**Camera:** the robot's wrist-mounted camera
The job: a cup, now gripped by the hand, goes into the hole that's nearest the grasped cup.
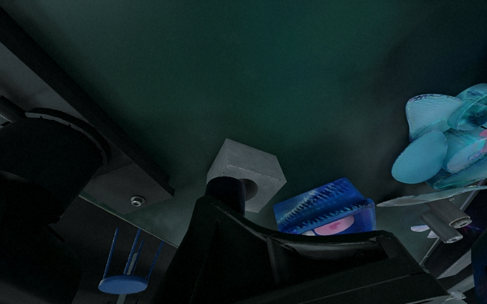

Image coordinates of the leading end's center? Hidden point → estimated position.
[225, 188]

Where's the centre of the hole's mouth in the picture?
[240, 191]

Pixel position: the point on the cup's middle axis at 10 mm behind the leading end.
[224, 197]

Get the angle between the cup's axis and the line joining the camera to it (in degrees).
56°

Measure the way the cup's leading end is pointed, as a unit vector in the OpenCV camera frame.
[0.04, -0.68, 0.73]

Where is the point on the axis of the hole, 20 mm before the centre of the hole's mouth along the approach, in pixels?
[242, 207]

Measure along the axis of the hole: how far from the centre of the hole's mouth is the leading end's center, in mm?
12.5 mm

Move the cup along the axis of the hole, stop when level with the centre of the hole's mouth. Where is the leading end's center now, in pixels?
[225, 178]

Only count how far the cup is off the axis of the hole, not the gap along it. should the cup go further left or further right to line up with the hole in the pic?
further right

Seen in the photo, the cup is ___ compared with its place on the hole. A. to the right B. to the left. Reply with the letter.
B

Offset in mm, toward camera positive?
22.6 mm

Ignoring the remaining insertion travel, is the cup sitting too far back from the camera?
No.
